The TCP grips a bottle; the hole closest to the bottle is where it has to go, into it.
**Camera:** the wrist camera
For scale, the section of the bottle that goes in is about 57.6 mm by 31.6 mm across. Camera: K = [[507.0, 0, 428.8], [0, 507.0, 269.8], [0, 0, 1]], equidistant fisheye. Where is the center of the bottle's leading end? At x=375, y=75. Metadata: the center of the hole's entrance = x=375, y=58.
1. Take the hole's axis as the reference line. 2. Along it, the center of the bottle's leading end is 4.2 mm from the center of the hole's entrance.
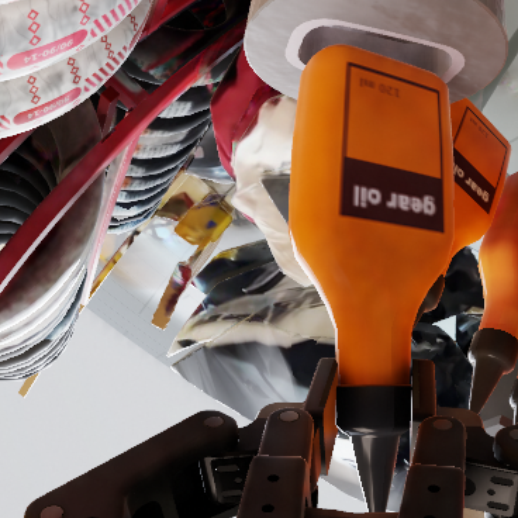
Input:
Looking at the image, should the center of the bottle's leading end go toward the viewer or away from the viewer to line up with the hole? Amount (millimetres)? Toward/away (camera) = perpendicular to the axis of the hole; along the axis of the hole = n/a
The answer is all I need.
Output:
6 mm toward
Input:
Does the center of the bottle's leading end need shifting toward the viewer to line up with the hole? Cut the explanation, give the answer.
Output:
Yes
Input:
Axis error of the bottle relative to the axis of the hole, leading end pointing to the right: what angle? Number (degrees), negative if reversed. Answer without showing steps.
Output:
-1
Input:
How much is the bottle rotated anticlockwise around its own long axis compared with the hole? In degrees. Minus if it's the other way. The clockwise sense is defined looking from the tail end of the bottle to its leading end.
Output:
-7
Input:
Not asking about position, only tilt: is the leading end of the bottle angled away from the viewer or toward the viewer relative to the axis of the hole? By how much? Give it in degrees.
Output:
5 degrees away
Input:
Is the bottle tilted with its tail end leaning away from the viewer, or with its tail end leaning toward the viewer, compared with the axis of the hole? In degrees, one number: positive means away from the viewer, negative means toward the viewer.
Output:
-5
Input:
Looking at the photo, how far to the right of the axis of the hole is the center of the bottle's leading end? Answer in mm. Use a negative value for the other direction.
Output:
+1
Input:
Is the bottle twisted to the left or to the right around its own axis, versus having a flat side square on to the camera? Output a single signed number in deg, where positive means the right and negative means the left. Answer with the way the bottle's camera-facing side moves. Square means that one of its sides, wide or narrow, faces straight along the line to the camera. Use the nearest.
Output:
+27
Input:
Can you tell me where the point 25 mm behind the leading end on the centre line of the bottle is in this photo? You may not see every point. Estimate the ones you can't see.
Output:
x=374, y=130
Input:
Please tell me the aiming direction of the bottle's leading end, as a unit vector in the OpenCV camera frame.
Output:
[-0.02, -0.97, 0.23]
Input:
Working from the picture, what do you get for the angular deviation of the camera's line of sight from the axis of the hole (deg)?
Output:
57
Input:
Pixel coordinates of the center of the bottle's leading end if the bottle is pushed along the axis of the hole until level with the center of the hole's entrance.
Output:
x=376, y=66
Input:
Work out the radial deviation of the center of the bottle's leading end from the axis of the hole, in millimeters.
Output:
6
